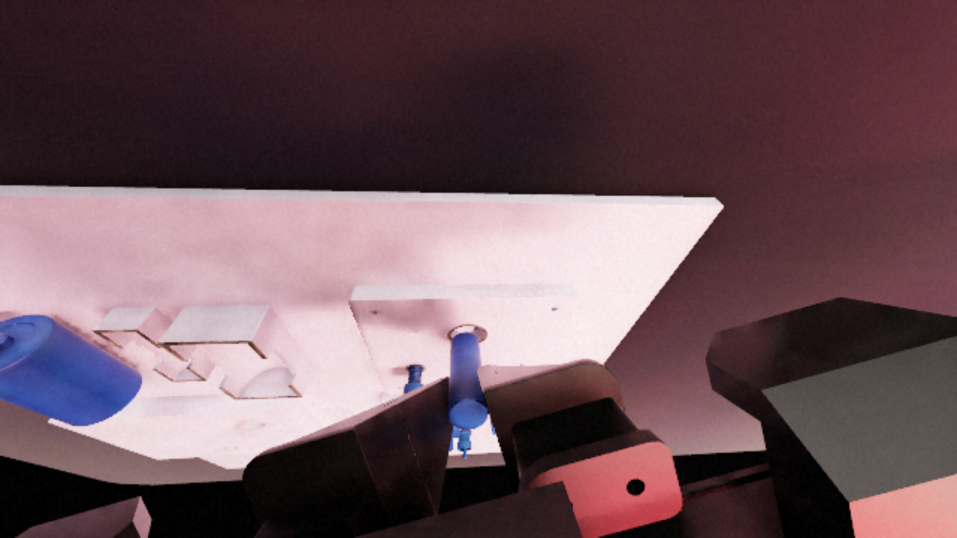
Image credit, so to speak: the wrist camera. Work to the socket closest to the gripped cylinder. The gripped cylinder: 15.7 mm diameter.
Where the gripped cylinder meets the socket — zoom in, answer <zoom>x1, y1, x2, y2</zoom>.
<zoom>340, 260, 500, 420</zoom>
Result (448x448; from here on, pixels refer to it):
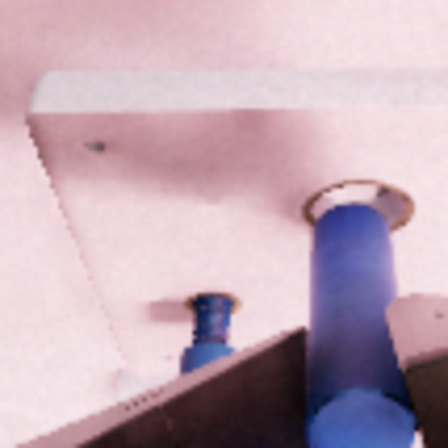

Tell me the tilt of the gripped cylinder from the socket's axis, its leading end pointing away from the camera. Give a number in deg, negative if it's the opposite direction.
27

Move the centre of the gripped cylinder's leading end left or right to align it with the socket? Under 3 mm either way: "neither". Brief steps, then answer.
Leading end at (351, 236), socket at (358, 211)
Gap along the axis ≈ 5.4 mm
Pushed straight in, it lands at (350, 212)
Its miss has a component of 8.7 px left
Scale that way ≈ 5.05 px/mm
Offset = 8.7 / 5.05 = 1.7 mm
So: neither

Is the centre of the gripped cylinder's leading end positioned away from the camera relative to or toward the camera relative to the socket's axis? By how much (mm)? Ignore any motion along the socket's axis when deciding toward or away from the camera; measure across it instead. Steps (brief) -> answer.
Leading end at (351, 236), socket at (358, 211)
Gap along the axis ≈ 5.4 mm
Pushed straight in, it lands at (350, 212)
Its miss has a component of 0.9 px away from the camera
Scale that way ≈ 2.68 px/mm
Offset = 0.9 / 2.68 = 0.3 mm
So: away, 0.3 mm
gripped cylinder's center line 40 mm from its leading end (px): (358, 387)
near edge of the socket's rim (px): (357, 184)
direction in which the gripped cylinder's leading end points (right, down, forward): [-0.07, -0.32, 0.94]
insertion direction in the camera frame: [-0.07, -0.72, 0.69]
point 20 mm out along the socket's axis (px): (363, 307)
